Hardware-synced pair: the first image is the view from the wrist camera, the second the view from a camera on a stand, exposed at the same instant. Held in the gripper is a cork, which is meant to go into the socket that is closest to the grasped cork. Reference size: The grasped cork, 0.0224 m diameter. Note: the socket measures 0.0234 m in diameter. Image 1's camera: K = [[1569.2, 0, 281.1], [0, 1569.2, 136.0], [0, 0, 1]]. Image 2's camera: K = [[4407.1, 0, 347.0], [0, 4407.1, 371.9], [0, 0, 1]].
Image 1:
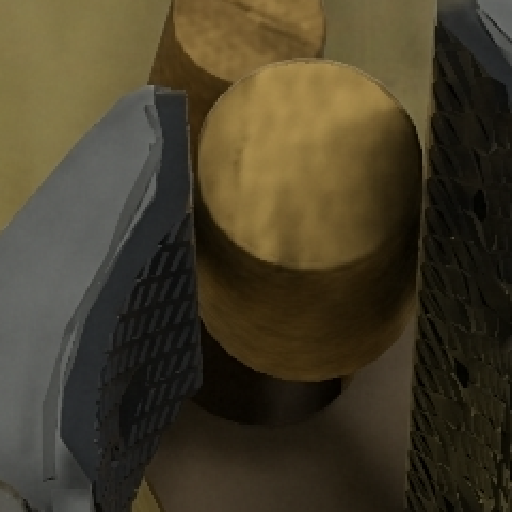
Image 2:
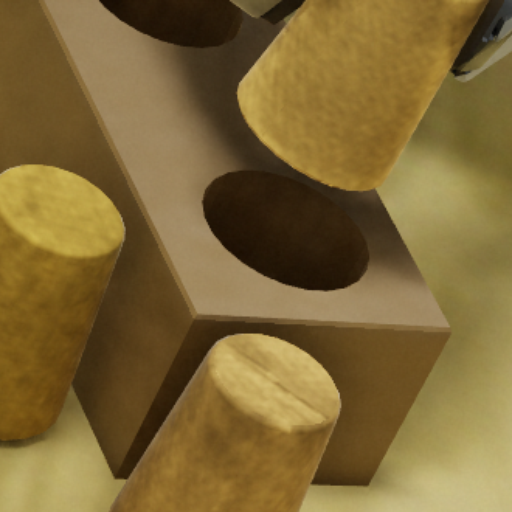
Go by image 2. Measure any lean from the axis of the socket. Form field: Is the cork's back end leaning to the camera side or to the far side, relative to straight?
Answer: The back end leans 7° to the far side.

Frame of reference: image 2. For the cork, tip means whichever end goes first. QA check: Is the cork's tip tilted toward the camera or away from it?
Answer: The tip is tilted 7° toward the camera.

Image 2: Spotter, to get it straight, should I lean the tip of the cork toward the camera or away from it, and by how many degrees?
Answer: Away from the camera, 7°

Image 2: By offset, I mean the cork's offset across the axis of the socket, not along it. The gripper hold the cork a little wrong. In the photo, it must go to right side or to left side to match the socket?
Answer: Right side

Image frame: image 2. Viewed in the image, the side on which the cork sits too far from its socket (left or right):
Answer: Left

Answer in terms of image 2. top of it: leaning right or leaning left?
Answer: right
